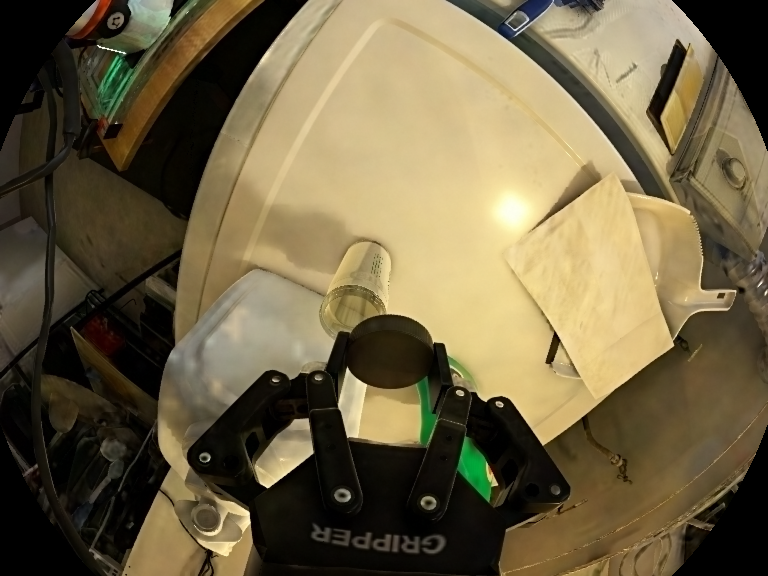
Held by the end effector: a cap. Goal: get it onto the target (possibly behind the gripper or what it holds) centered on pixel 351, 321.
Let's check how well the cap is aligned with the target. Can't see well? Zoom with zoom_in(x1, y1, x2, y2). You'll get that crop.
zoom_in(270, 250, 520, 500)
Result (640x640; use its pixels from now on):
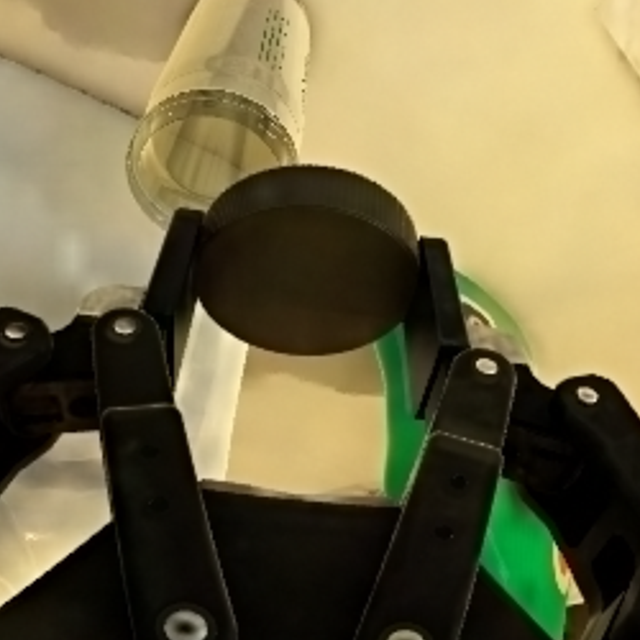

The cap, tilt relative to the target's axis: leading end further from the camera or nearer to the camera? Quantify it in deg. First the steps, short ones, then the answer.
Leading end at (307, 249)
10 mm back along its center line: (306, 280)
If it were straight, that would be at (306, 277)
The difference has a component of 2.7 px further from the camera
At about 3.3 px/mm, that's 2.7 / 3.3 = 0.8 mm
Its tail end leans asin(0.8 / 10) = 5° that way, so its leading end points nearer to the camera
So: Nearer, 5°

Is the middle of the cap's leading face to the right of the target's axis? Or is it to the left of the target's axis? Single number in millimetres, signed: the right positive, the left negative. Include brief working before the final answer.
Leading end at (307, 249), target at (209, 181)
Gap along the axis ≈ 22.8 mm
Pushed straight on, it lands at (310, 193)
Its miss has a component of 102.6 px to the right
Scale that way ≈ 3.85 px/mm
Offset = 102.6 / 3.85 = 26.6 mm
So: 26.6

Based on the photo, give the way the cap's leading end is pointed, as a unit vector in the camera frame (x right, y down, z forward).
[0.04, -0.54, 0.84]
